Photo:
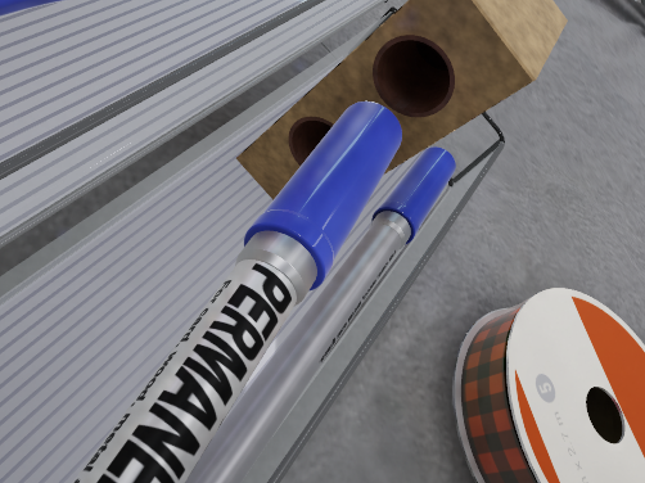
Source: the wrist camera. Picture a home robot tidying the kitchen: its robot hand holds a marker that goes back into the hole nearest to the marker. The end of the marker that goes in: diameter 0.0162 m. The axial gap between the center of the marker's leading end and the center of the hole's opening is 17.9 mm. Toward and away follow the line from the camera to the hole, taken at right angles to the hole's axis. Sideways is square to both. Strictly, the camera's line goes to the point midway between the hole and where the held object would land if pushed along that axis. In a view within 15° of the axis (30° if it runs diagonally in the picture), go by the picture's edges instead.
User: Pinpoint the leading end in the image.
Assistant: [371, 129]
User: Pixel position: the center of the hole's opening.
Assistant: [412, 78]
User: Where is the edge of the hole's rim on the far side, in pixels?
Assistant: [390, 102]
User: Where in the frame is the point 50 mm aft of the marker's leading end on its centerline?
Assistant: [275, 270]
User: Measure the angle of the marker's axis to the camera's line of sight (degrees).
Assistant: 37.8 degrees
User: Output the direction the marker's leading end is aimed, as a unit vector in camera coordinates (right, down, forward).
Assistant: [0.43, -0.64, 0.64]
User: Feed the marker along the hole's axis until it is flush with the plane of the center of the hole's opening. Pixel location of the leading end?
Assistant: [399, 97]
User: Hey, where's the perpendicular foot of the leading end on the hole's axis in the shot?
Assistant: [384, 109]
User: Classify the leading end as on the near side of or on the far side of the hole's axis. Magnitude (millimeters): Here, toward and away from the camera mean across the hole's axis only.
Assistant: far side, 6.6 mm
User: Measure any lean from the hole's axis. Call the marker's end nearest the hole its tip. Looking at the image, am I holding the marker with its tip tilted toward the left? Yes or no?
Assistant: Yes
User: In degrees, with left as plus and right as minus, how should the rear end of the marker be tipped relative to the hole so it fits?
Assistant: +4.2°
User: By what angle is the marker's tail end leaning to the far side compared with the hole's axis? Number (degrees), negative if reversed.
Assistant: 0.4
